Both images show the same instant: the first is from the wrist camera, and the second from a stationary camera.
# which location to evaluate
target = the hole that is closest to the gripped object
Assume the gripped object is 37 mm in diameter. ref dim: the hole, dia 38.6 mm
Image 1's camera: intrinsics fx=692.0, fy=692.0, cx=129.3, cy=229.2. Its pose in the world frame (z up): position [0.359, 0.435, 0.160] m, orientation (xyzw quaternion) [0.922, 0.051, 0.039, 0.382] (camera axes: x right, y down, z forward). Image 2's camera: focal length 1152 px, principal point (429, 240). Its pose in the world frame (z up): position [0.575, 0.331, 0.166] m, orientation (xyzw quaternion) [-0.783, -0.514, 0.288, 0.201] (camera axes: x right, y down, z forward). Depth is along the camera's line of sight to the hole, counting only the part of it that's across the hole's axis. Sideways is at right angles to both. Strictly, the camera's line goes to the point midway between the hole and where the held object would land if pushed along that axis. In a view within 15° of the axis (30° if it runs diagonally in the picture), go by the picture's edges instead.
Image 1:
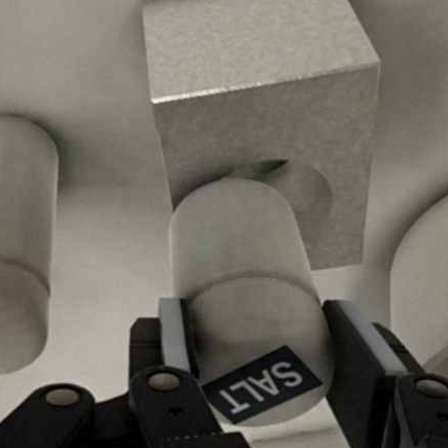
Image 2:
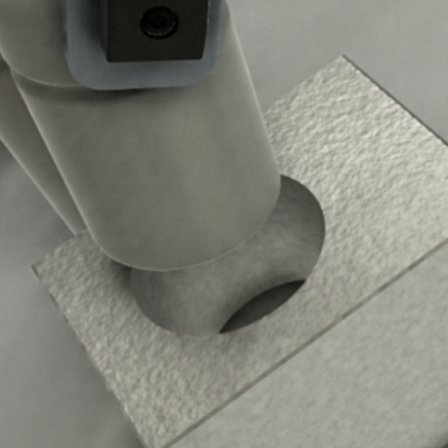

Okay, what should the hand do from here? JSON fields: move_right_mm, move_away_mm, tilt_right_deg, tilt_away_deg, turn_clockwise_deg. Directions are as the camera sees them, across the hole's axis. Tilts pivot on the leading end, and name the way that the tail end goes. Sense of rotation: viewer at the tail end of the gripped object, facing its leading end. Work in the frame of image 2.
{"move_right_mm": 1.8, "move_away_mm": -11.2, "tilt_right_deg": -8, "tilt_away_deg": -2, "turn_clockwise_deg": 0}
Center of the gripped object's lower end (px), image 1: (230, 226)
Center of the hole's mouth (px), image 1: (266, 209)
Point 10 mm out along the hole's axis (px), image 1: (272, 233)
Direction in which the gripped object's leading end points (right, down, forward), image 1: [0.01, -0.61, 0.79]
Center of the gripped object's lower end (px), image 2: (188, 206)
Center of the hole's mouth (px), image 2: (227, 249)
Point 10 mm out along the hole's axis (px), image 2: (206, 215)
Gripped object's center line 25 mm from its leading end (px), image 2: (147, 103)
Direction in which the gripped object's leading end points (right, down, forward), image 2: [0.14, 0.70, 0.70]
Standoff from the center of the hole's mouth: 4.1 mm
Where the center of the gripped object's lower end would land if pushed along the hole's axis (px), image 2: (197, 219)
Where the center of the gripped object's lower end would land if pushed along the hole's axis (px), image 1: (229, 217)
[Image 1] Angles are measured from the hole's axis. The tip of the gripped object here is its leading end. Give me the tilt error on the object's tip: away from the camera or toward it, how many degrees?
Away from the camera, 8°
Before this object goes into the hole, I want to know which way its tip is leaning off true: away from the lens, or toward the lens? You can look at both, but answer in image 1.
Away from the lens
